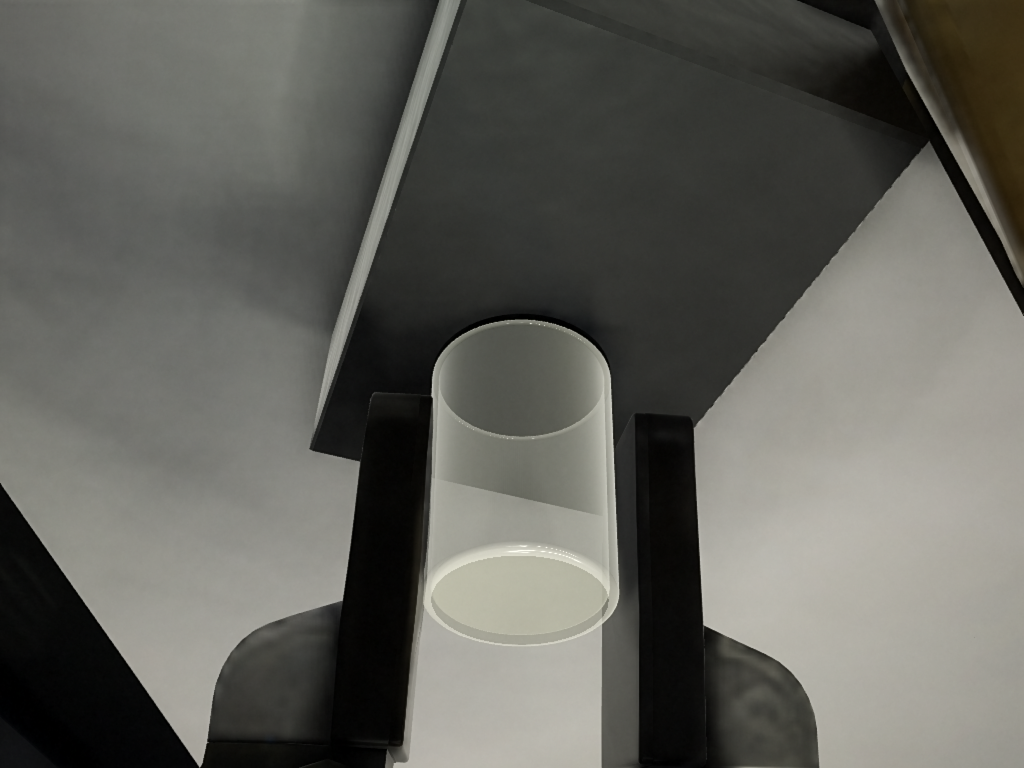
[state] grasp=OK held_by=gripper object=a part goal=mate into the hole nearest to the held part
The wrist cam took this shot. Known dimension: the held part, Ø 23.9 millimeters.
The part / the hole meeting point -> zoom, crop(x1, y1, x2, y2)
crop(270, 220, 800, 750)
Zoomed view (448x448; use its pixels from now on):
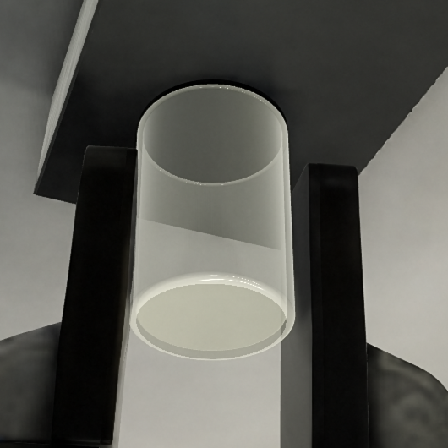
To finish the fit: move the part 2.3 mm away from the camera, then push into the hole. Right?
Yes. It's already straight, so go ahead.
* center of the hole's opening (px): [212, 134]
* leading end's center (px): [212, 137]
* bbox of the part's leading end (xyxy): [137, 82, 287, 185]
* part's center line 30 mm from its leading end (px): [212, 303]
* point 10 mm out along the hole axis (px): [212, 181]
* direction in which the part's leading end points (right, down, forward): [0.01, -0.73, 0.68]
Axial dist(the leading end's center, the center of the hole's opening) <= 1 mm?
no
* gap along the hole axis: 2.9 mm
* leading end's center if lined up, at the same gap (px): [212, 147]
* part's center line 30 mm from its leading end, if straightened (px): [212, 303]
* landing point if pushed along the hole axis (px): [212, 124]
